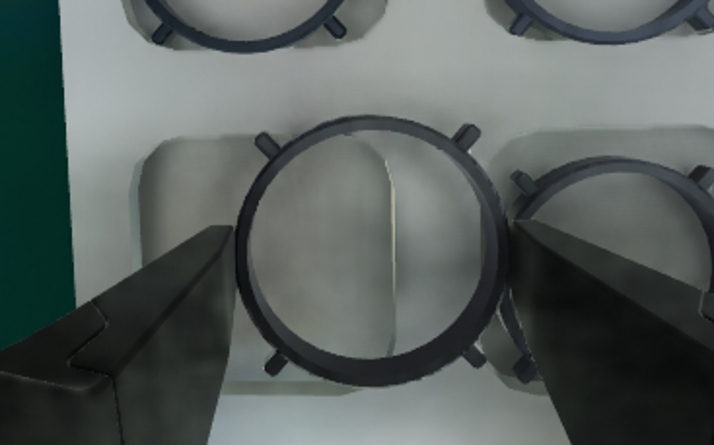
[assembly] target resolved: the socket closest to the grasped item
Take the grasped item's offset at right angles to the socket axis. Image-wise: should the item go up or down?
Down

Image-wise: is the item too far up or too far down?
Too far up

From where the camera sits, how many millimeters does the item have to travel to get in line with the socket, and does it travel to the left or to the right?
20.4 mm, to the left

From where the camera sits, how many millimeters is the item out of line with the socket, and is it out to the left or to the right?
20.4 mm, to the right

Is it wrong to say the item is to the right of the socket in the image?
No

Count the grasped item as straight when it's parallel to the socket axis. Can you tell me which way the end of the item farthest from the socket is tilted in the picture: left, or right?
Right
